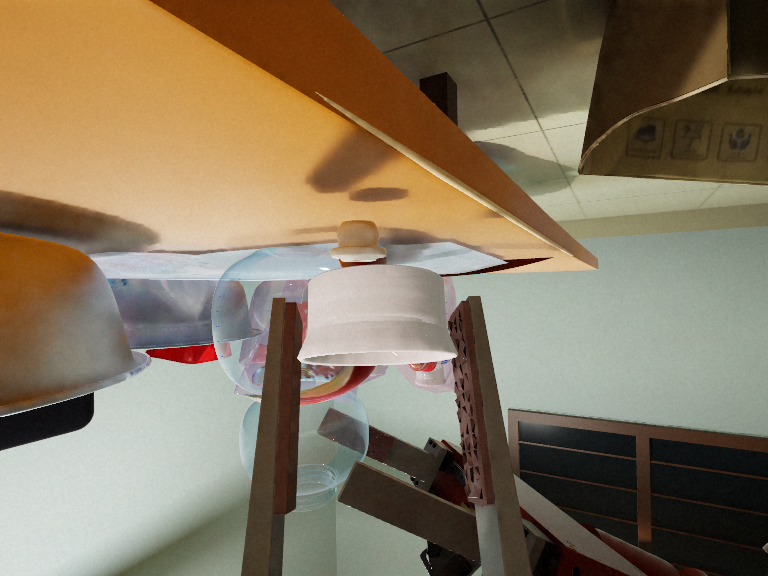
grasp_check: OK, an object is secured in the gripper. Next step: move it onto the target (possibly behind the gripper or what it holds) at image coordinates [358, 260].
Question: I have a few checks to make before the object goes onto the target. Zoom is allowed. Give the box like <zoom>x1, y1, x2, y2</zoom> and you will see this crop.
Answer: <zoom>280, 210, 460, 390</zoom>
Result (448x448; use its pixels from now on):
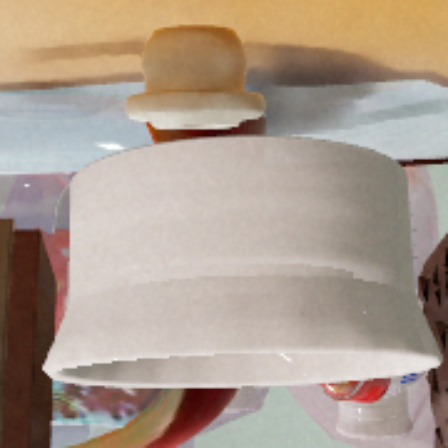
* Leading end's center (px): (239, 184)
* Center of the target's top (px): (195, 126)
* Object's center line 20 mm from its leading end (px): (243, 345)
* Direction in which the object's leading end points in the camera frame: [-0.03, -0.97, 0.25]
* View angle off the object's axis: 75 degrees
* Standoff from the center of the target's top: 7.2 mm
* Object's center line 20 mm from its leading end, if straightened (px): (242, 345)
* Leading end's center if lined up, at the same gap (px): (196, 185)
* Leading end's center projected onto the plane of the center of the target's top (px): (238, 127)
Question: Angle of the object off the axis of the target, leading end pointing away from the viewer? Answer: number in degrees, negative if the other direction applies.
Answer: +14
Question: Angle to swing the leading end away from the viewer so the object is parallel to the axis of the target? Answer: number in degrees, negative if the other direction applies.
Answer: -14
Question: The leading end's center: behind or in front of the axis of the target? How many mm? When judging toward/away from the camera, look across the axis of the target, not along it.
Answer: Can't tell exactly from this view: somewhere between 3.0 mm in front and 14.0 mm behind. A closer look or another angle would help.
